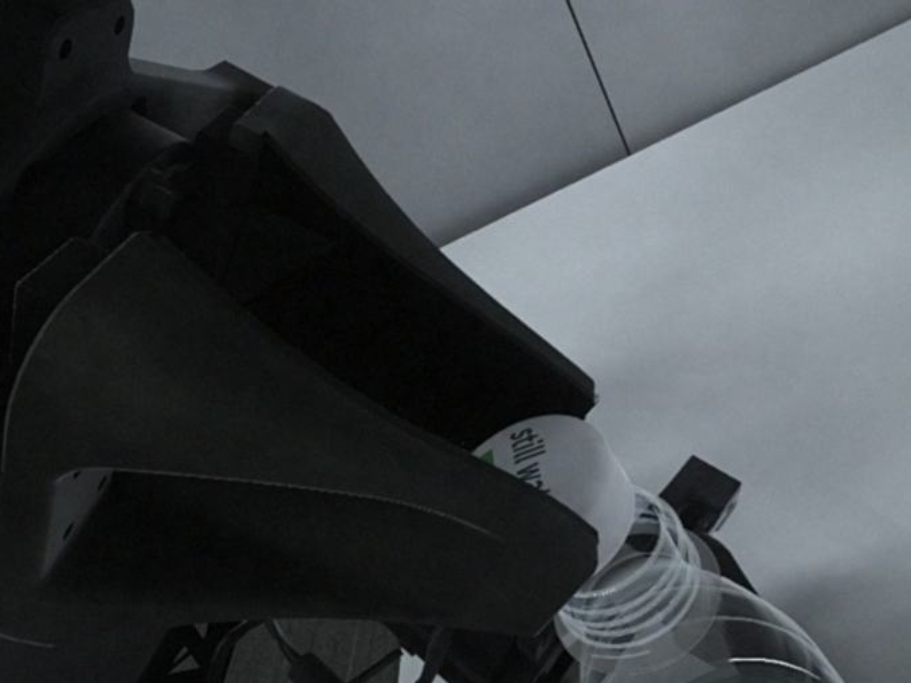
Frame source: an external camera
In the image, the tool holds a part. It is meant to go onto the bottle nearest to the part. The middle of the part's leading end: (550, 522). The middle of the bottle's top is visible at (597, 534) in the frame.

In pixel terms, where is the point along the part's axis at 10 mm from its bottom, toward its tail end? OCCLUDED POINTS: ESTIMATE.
(525, 486)
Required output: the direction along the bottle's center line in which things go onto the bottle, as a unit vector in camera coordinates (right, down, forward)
[0.46, 0.72, 0.53]
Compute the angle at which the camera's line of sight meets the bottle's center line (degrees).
44
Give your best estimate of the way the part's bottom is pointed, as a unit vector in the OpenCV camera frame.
[0.47, 0.72, 0.52]
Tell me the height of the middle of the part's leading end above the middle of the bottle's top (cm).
0.4
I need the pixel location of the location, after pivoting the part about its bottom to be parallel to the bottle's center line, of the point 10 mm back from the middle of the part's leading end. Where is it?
(526, 486)
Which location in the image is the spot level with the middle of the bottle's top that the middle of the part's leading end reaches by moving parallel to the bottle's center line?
(560, 537)
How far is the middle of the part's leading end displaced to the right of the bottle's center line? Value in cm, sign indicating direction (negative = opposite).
-0.6
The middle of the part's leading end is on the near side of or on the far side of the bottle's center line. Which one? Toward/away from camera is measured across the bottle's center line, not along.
far side
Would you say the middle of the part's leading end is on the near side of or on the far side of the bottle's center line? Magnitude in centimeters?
0.4 cm to the far side
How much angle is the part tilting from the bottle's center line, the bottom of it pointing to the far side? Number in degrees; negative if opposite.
-1
